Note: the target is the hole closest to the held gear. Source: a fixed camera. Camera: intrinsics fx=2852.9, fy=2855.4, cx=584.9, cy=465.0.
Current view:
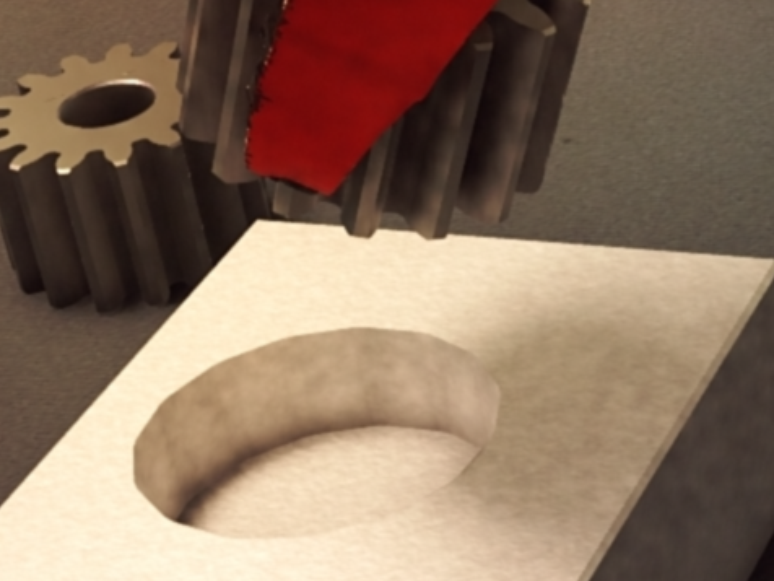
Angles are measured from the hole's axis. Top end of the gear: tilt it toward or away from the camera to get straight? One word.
away
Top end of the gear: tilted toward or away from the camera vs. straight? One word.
toward
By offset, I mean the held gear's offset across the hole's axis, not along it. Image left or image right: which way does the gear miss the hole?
Image right
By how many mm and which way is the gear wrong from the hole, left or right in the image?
12.9 mm right
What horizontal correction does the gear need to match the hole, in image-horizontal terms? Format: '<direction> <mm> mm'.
left 12.9 mm
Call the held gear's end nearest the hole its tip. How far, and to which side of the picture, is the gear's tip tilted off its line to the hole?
19° to the left
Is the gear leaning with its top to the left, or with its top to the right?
Top to the right
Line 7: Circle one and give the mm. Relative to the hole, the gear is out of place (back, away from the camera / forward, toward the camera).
Forward, toward the camera, 2.5 mm
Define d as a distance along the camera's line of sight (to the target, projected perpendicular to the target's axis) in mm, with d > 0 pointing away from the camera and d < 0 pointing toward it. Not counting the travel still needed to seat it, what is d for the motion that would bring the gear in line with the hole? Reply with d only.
2.5
